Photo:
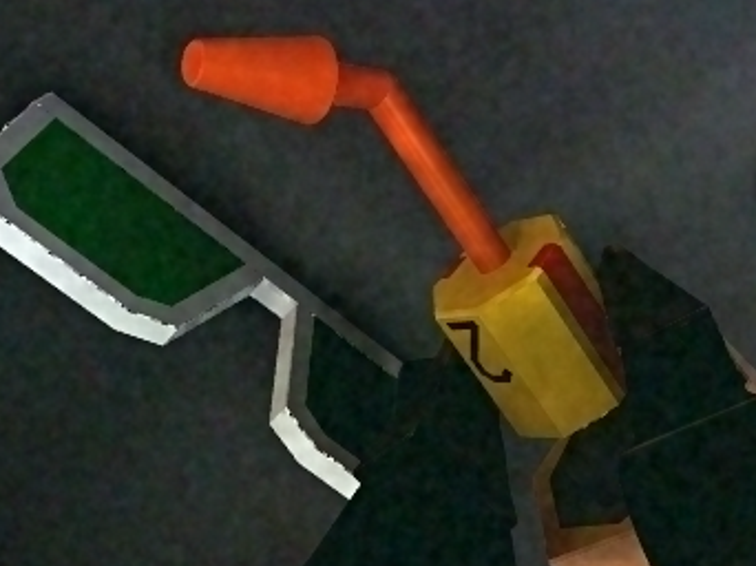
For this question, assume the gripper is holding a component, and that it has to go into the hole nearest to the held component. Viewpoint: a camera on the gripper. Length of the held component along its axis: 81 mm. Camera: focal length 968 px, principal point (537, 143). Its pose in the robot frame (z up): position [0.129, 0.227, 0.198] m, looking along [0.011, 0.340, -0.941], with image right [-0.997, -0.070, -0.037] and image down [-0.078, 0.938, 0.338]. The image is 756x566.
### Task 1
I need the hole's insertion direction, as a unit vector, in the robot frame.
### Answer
[-0.73, 0.68, 0.00]
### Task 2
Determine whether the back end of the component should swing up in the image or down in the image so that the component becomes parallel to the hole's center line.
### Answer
down
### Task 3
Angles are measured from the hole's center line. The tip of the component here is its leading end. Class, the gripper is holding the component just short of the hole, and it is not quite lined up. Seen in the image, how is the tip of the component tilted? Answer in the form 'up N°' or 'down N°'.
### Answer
down 10.4°
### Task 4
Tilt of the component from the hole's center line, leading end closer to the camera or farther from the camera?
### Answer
farther
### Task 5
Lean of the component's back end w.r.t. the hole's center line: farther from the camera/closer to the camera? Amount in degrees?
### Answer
closer, 7.1 degrees
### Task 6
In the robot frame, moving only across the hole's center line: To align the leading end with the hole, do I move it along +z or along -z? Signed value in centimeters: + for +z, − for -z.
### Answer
-0.20
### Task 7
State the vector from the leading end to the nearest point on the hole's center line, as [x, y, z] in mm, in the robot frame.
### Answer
[0.3, 0.4, -2.0]
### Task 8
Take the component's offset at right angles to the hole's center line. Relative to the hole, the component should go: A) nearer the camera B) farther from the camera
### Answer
B
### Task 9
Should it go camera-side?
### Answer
No.
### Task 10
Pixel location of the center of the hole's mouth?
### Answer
(631, 432)
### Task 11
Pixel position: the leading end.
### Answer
(579, 385)
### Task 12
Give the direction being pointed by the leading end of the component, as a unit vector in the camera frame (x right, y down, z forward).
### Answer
[0.51, 0.80, 0.31]
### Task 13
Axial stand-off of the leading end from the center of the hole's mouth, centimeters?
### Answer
1.39 cm
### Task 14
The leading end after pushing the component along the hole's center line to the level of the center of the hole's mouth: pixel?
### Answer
(634, 438)
